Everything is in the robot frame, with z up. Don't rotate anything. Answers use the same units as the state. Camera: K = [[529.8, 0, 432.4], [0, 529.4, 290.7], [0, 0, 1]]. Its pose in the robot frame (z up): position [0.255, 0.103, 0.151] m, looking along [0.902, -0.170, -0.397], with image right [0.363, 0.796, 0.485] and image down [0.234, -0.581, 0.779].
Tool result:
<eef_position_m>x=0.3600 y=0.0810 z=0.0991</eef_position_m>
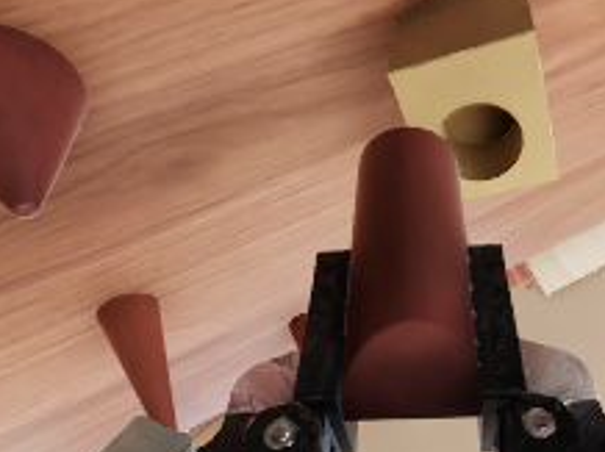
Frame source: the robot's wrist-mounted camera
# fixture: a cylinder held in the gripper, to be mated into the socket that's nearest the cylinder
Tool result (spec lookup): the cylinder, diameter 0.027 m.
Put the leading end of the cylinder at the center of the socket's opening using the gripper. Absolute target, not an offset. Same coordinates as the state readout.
x=0.3862 y=0.1018 z=0.0890
